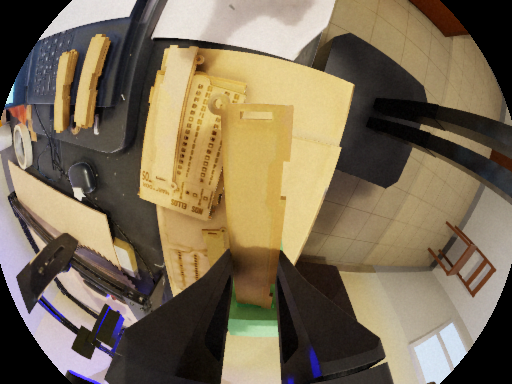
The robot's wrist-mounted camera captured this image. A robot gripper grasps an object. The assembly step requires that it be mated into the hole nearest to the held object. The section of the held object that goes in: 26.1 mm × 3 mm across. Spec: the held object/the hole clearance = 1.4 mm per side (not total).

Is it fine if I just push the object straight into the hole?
No. Twist the object 11° counterclockwise, as seen from its tail end. Then guide it straight in.
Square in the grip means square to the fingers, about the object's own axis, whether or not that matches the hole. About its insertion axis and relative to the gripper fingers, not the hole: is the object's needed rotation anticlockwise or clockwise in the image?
anticlockwise
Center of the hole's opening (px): (254, 304)
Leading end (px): (253, 304)
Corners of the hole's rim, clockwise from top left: (235, 300), (273, 301), (273, 307), (235, 306)
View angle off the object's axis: 27°
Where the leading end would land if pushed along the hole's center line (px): (253, 304)
